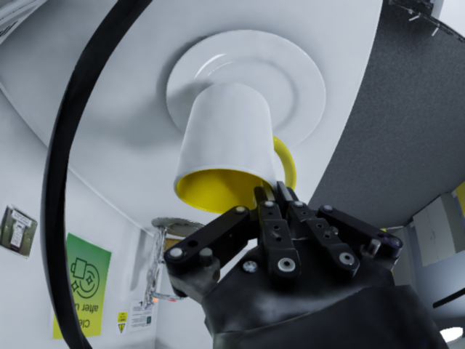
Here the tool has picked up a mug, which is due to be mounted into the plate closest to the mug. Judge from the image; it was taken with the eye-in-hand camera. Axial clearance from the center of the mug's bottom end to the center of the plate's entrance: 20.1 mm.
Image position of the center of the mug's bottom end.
(230, 113)

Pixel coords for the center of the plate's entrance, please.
(245, 109)

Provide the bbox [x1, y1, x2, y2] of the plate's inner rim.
[169, 35, 322, 156]

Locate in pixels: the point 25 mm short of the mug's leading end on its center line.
(229, 130)

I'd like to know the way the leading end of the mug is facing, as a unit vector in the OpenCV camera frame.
[0.05, -0.85, 0.53]

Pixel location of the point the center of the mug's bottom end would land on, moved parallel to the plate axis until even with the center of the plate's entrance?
(231, 102)

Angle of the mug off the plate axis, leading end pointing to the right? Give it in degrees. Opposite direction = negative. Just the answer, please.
-0.3

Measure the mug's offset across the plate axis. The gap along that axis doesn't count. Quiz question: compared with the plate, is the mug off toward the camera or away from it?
Toward it

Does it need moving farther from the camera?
Yes.

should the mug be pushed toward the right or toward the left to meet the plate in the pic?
toward the right
